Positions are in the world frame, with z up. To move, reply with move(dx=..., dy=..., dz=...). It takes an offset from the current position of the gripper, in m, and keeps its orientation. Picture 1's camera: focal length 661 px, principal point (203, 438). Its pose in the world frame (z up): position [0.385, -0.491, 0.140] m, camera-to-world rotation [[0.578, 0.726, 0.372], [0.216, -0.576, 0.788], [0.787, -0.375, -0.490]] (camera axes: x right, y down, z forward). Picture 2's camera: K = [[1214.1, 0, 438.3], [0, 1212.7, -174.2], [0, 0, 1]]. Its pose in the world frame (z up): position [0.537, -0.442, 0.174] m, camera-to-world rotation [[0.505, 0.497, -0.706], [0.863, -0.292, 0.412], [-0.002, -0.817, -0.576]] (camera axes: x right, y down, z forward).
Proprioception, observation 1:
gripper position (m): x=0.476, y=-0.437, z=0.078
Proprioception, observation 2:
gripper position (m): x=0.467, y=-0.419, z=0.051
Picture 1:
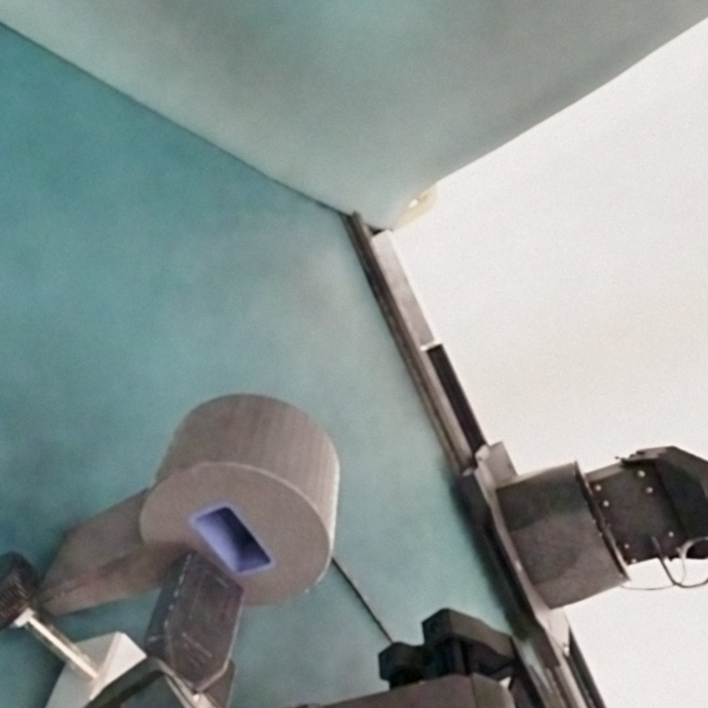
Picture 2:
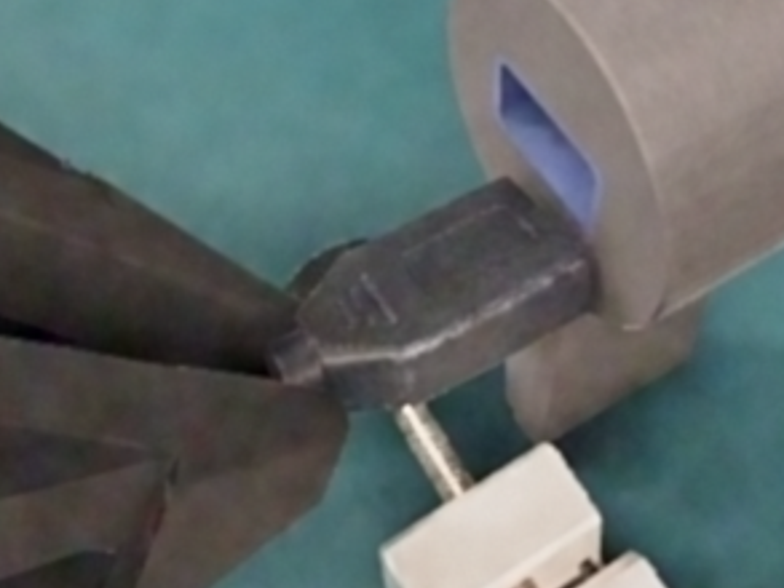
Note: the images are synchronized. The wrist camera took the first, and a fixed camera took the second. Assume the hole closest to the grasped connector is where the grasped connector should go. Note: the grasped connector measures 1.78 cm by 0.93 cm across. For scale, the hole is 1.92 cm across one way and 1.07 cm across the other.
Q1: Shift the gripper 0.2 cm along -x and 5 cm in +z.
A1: move(dx=-0.002, dy=0.000, dz=0.050)
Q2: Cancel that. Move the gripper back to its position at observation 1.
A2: move(dx=0.009, dy=-0.018, dz=0.027)
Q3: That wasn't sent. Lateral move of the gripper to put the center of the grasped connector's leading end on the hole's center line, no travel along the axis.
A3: move(dx=-0.005, dy=0.000, dz=0.010)
